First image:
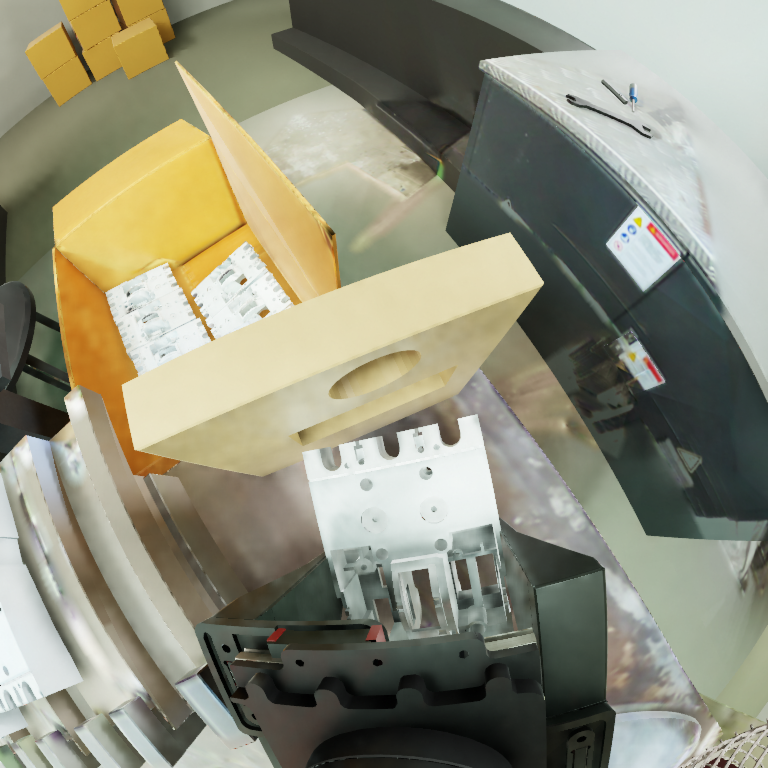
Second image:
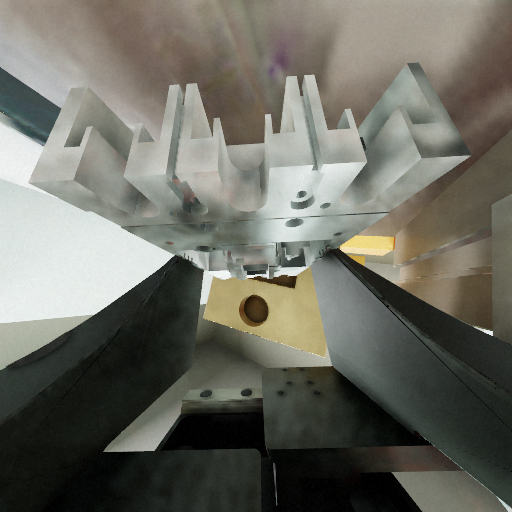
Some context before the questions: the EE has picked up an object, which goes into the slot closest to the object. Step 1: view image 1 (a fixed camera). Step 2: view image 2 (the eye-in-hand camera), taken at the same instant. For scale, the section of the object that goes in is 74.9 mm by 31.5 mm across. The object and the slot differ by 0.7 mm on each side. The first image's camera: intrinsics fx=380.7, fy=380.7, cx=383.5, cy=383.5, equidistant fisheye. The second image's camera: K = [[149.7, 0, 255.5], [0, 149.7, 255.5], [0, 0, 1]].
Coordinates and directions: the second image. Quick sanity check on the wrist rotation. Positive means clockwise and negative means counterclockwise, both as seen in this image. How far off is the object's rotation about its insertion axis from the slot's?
-15°
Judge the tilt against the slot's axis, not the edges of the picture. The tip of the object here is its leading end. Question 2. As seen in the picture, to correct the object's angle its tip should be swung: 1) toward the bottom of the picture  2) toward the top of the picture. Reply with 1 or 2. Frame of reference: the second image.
2
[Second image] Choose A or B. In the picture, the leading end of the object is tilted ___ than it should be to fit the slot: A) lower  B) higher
A
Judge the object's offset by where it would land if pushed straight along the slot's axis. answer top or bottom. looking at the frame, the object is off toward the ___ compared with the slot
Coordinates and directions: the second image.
top
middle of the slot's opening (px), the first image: (375, 408)
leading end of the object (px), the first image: (392, 433)
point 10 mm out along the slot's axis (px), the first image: (384, 428)
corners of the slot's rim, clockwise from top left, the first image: (287, 436), (458, 364), (445, 386), (302, 446)
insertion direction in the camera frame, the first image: [-0.40, -0.88, 0.25]
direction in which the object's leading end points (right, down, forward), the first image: [-0.21, -0.97, 0.14]
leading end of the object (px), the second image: (257, 262)
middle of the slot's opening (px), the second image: (262, 266)
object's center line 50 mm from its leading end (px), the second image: (255, 246)
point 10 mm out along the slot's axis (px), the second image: (260, 265)
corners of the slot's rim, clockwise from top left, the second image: (234, 247), (300, 257), (294, 289), (227, 274)
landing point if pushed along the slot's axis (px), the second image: (260, 264)
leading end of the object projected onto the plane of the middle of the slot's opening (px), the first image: (380, 407)
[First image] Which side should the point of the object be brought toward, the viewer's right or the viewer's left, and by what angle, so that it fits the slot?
The viewer's left, 12°
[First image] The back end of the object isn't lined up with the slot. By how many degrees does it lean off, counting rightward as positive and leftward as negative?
-12°
